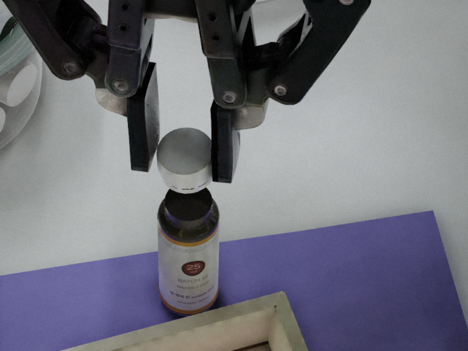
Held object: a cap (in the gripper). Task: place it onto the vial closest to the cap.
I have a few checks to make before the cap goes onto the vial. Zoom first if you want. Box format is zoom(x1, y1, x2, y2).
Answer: zoom(140, 120, 250, 230)
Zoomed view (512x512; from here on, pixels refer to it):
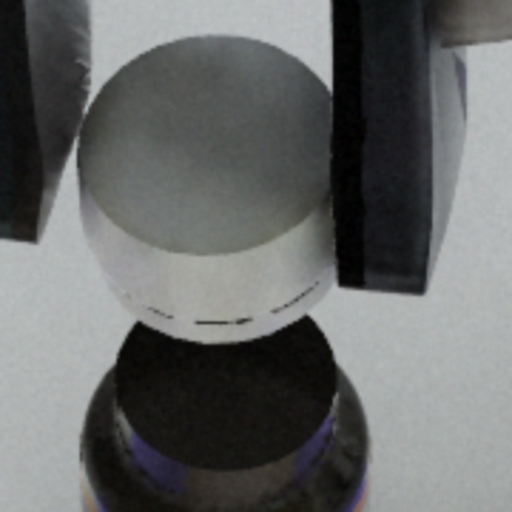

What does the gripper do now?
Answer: Tilt the cap's top 4 degrees right, pivoting on its lower end. Move the cap 2.3 mm to the near side. Then slide it straight on.

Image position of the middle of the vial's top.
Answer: (225, 376)

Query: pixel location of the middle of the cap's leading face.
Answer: (222, 235)

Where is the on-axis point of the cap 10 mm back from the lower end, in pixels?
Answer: (214, 167)

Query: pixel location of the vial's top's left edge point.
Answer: (113, 376)

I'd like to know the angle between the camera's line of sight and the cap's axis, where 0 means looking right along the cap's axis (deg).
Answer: 33 degrees

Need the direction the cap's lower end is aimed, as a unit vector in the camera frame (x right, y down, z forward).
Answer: [0.05, 0.54, 0.84]

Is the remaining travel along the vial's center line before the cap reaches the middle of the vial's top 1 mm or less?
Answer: no

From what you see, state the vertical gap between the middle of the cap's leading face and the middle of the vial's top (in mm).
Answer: 17.1 mm

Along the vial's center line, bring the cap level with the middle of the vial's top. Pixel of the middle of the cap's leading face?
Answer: (223, 353)
